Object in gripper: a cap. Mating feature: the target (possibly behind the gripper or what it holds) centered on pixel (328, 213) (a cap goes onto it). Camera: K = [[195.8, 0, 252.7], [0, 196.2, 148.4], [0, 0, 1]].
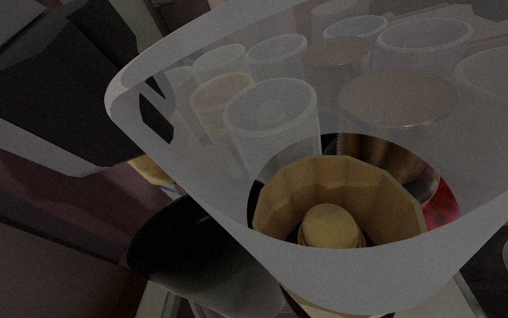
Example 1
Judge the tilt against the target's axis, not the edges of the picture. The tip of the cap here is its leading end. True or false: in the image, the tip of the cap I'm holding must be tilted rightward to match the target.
False
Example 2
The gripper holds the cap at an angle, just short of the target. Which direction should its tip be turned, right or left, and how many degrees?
Left, 5.0 degrees
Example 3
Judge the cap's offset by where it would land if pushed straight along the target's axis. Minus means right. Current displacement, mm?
-1 mm
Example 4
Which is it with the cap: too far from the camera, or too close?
Too far from the camera, 3 mm.
